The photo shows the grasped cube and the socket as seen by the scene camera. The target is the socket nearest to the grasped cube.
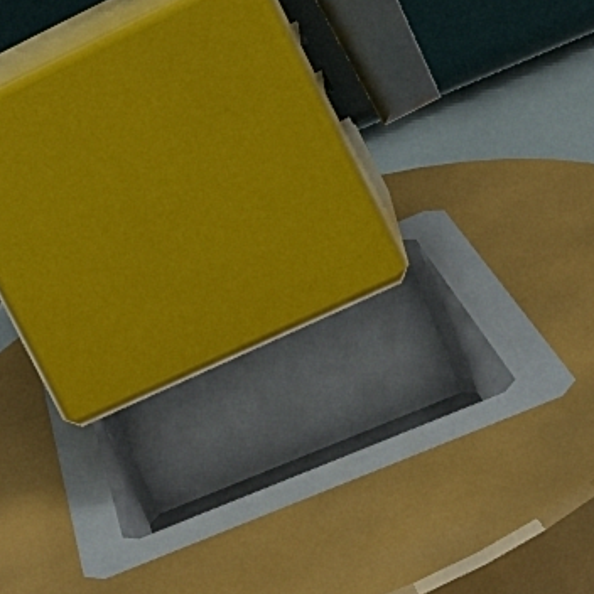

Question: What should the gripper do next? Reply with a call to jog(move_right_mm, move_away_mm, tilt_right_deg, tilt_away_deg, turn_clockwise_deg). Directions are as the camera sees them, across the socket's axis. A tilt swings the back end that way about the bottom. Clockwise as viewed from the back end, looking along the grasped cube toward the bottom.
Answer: jog(0.7, -2.0, 4, -11, -6)
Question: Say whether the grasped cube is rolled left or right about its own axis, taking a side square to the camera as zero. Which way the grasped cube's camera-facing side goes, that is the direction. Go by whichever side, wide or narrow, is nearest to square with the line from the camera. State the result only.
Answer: left
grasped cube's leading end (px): (240, 310)
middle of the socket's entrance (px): (279, 378)
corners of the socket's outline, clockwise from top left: (80, 371), (412, 234), (520, 385), (124, 544)
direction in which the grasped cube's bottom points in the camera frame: [0.46, 0.88, 0.06]
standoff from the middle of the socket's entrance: 6.0 mm
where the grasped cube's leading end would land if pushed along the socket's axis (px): (266, 371)
